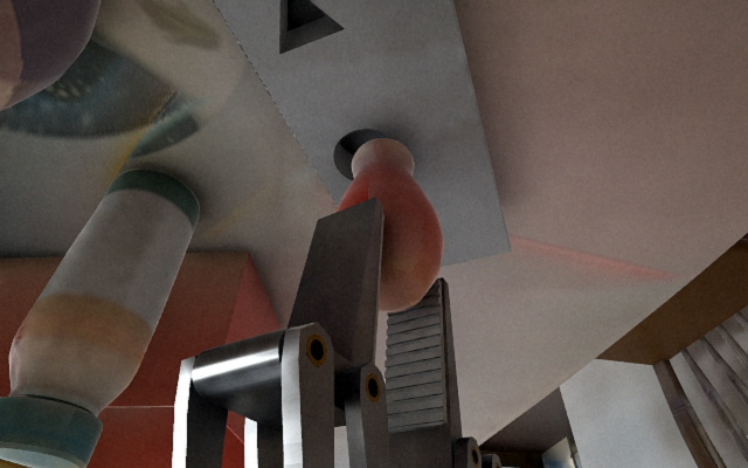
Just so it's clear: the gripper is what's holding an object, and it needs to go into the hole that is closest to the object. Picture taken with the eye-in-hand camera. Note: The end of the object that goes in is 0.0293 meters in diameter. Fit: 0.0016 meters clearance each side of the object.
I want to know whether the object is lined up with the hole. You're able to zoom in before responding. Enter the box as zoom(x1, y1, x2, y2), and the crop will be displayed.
zoom(190, 0, 540, 350)
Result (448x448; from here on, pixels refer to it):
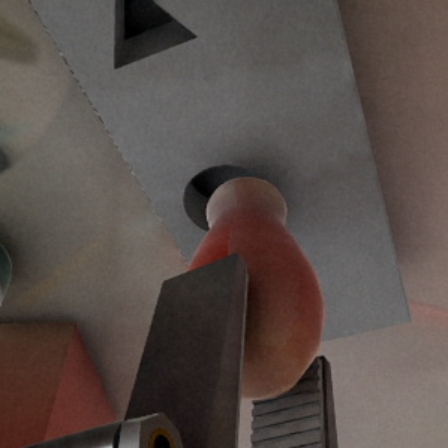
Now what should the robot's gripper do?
Move the object 6.9 mm left and 5.9 mm to the far side. Then slide it straight in.
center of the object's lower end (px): [246, 207]
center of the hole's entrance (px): [227, 202]
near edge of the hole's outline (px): [226, 165]
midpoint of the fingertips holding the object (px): [252, 331]
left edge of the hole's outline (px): [182, 202]
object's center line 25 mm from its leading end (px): [248, 256]
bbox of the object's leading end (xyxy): [208, 175, 284, 236]
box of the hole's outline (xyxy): [183, 165, 270, 235]
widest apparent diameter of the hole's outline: 87 px
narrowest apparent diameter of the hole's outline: 70 px
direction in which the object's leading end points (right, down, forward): [-0.01, -0.73, 0.68]
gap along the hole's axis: 10.5 mm
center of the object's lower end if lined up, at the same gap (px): [226, 220]
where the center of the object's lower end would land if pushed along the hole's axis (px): [246, 189]
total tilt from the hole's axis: 1°
